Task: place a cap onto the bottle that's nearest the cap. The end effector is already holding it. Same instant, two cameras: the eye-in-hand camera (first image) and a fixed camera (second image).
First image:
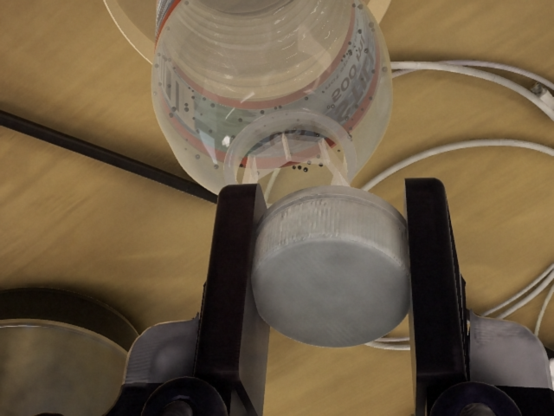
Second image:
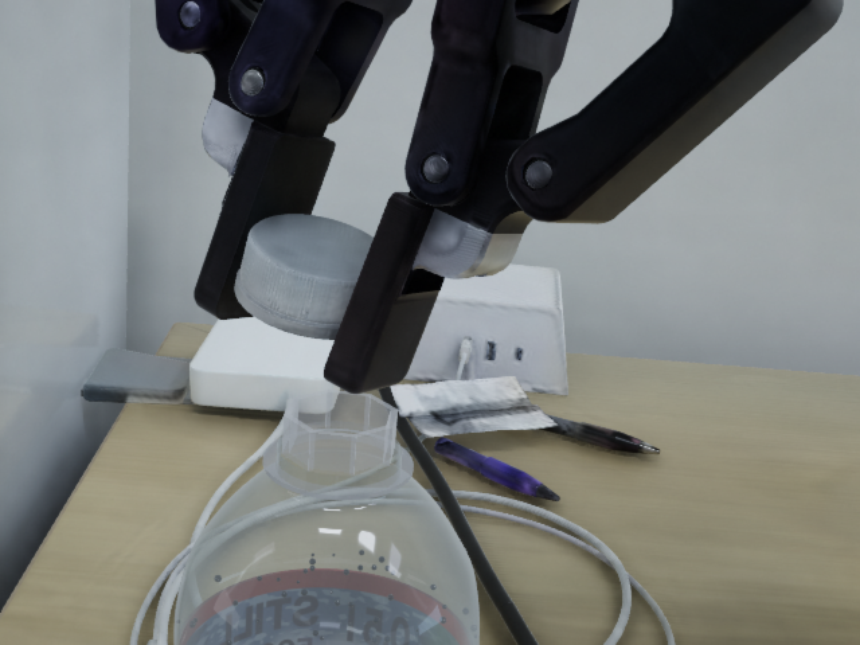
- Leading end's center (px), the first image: (332, 247)
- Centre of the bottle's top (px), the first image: (297, 198)
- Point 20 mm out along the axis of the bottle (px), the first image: (311, 263)
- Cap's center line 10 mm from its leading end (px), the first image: (330, 288)
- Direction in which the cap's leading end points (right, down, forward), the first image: [0.10, -0.63, 0.77]
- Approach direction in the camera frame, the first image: [-0.12, -0.63, 0.76]
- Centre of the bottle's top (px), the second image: (341, 412)
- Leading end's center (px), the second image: (309, 301)
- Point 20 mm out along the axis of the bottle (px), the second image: (347, 318)
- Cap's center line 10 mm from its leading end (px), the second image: (319, 255)
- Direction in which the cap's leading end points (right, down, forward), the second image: [-0.24, 0.86, 0.45]
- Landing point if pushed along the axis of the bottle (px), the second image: (303, 419)
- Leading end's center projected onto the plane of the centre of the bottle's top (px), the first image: (311, 167)
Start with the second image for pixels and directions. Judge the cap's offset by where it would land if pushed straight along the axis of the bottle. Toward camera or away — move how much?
4 mm away from the camera.
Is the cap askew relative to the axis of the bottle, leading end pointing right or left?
Left
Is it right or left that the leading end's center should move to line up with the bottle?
Right
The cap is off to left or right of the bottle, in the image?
Left
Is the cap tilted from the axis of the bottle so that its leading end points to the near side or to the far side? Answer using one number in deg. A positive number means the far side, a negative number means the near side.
8
